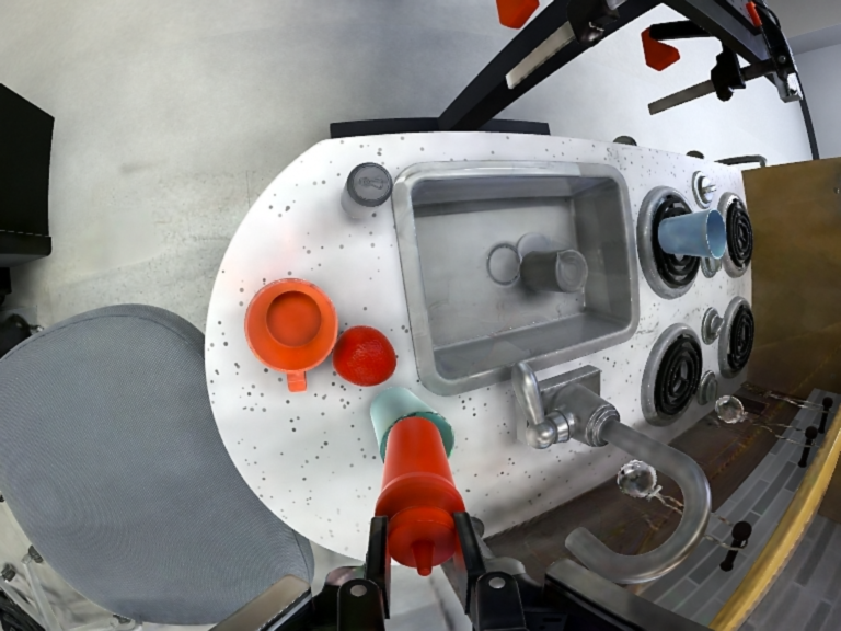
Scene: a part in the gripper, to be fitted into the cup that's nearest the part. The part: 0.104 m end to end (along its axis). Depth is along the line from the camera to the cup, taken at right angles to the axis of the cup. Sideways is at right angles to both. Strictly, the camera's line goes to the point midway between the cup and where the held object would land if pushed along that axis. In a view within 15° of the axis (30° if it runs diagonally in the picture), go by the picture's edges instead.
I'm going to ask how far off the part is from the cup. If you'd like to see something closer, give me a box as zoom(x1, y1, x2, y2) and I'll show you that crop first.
zoom(320, 270, 610, 560)
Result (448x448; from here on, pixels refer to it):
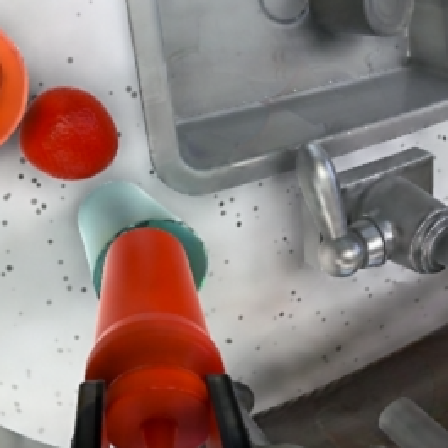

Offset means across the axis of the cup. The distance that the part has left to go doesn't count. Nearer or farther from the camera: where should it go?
farther

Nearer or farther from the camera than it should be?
nearer

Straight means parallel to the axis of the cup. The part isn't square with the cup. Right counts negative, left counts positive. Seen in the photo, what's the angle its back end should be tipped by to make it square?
-13°

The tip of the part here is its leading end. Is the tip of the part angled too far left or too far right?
Too far right
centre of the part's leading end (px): [145, 262]
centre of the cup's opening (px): [152, 273]
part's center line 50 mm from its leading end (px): [151, 337]
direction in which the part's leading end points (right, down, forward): [-0.05, -0.14, 0.99]
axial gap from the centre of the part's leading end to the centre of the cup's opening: 9 mm
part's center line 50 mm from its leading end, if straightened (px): [192, 330]
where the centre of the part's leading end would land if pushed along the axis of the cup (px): [139, 253]
